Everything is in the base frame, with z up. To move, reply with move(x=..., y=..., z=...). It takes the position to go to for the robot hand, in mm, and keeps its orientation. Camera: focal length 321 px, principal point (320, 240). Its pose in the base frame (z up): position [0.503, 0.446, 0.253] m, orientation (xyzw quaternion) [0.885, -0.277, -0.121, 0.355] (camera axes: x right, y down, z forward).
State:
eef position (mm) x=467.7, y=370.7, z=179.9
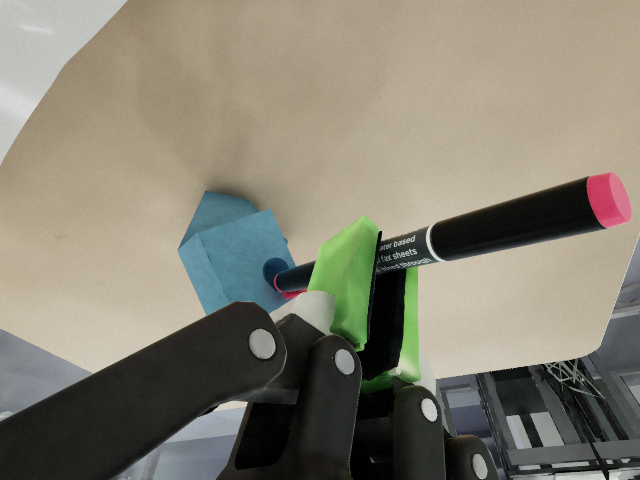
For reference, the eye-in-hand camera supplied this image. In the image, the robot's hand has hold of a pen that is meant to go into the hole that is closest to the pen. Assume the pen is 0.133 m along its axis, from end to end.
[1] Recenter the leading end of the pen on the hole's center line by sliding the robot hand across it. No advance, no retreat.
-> move(x=468.3, y=374.9, z=175.9)
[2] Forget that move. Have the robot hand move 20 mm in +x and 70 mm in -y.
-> move(x=487.7, y=300.7, z=179.9)
